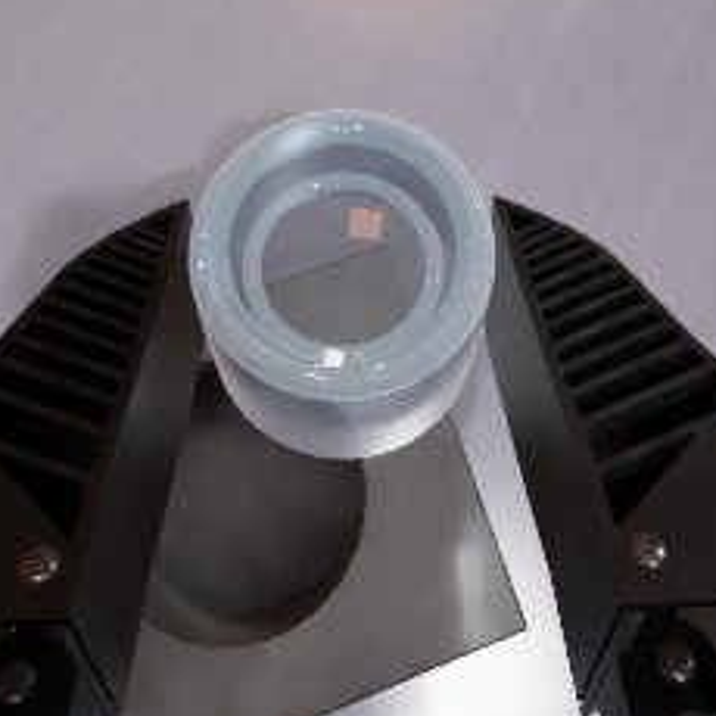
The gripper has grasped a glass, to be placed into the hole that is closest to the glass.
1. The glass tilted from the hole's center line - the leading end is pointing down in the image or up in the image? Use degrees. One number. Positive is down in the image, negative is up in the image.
10

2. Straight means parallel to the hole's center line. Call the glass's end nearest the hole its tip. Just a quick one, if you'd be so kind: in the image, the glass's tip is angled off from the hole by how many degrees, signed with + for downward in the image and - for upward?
+10°

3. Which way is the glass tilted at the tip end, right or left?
Right

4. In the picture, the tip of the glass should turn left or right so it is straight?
left

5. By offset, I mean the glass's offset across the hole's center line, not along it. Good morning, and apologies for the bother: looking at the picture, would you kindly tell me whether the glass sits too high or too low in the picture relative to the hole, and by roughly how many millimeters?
Too high, by 32.4 mm

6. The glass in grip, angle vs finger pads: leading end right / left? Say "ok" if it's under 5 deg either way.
ok
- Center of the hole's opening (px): x=231, y=495
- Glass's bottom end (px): x=344, y=318
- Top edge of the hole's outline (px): x=237, y=357
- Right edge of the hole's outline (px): x=366, y=495
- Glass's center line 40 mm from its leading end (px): x=343, y=246
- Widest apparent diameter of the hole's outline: 294 px
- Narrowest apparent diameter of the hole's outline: 268 px
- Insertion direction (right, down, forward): [-0.04, 0.28, 0.96]
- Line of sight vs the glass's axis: 15 deg
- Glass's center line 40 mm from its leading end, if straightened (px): x=350, y=293
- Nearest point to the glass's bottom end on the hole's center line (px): x=224, y=504
